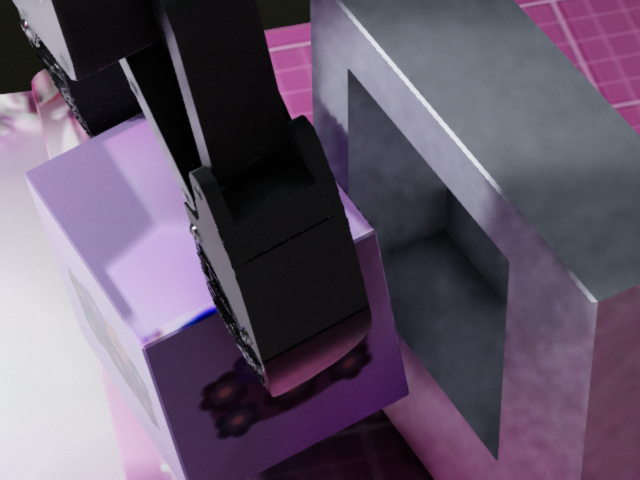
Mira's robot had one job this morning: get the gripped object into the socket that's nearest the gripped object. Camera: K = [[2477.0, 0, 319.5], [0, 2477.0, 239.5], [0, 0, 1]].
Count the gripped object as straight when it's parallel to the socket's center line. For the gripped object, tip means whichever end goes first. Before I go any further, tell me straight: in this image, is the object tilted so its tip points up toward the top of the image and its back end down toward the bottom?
Yes
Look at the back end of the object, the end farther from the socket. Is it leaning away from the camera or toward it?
Away
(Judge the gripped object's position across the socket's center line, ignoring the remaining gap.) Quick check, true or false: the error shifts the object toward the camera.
False
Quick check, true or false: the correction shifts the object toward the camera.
True
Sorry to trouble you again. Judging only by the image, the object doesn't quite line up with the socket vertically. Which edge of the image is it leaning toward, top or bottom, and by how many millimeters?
Top, 17.1 mm
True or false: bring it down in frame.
True
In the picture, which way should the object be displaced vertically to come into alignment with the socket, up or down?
Down
